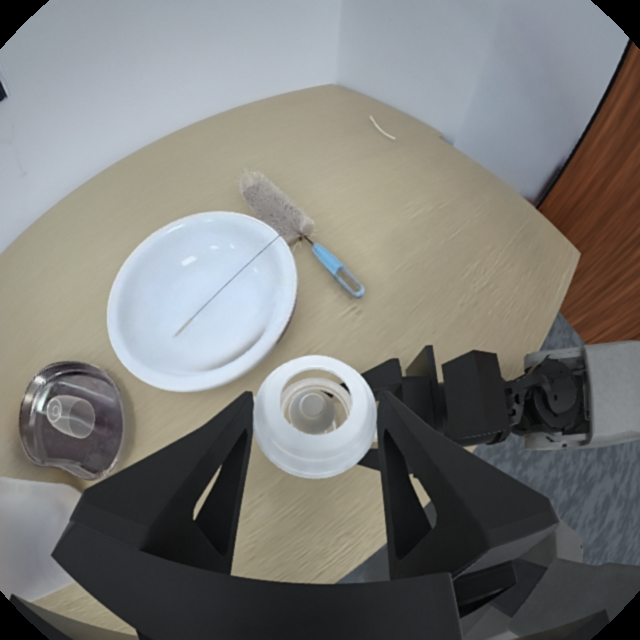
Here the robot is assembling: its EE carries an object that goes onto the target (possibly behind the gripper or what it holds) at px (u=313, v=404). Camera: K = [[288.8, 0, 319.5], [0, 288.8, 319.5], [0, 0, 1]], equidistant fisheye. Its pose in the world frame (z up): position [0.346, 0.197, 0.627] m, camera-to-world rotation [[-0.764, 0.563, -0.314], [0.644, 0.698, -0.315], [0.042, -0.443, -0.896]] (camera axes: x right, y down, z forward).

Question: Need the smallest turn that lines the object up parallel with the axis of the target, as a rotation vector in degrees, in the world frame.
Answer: [-7, 5, 0]

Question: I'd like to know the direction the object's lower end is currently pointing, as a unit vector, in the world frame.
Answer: [0.09, 0.11, -0.99]

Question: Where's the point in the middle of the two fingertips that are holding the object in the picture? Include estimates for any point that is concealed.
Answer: (315, 403)

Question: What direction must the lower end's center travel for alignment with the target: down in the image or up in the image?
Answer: Up

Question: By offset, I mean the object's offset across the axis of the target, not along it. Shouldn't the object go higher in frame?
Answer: Yes

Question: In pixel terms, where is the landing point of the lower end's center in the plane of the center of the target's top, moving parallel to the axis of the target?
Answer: (314, 420)

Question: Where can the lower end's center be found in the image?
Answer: (314, 417)

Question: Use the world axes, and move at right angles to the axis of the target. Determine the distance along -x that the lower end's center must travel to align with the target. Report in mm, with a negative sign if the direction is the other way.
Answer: 4.3

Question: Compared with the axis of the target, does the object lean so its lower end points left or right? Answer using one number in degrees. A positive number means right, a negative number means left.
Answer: 0

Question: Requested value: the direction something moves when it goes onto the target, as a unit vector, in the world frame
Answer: [0.00, 0.00, -1.00]

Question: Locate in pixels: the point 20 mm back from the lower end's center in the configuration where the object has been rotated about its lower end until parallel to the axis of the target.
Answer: (316, 410)

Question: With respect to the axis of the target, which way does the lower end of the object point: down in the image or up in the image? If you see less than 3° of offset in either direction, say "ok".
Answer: Down

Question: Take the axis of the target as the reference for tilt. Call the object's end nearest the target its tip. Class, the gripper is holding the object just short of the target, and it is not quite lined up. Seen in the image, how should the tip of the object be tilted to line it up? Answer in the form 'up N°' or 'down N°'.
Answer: up 8°

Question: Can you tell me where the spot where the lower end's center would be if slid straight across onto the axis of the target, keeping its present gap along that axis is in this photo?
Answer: (313, 400)

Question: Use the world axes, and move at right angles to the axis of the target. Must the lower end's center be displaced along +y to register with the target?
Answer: No

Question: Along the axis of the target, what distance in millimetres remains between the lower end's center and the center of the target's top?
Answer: Hard to tell from nearly end-on: about 7 to 21 mm. A side view would settle it.
